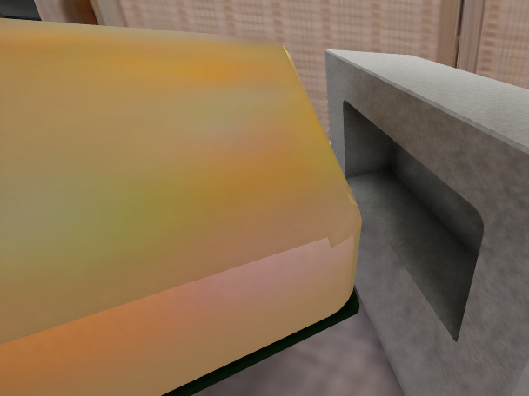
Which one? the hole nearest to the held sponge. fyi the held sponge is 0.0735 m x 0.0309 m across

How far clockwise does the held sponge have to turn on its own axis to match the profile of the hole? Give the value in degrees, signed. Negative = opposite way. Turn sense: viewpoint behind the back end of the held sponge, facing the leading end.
-15.6
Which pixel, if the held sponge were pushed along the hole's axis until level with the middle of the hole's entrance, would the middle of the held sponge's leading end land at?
(377, 144)
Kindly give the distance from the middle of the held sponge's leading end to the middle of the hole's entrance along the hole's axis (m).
0.0167
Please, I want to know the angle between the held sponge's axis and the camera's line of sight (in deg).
81.2
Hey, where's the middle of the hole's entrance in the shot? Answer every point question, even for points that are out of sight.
(385, 190)
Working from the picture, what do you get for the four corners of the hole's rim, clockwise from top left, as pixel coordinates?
(342, 97), (487, 217), (456, 344), (345, 179)
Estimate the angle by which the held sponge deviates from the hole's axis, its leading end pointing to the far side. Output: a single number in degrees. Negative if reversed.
-0.8
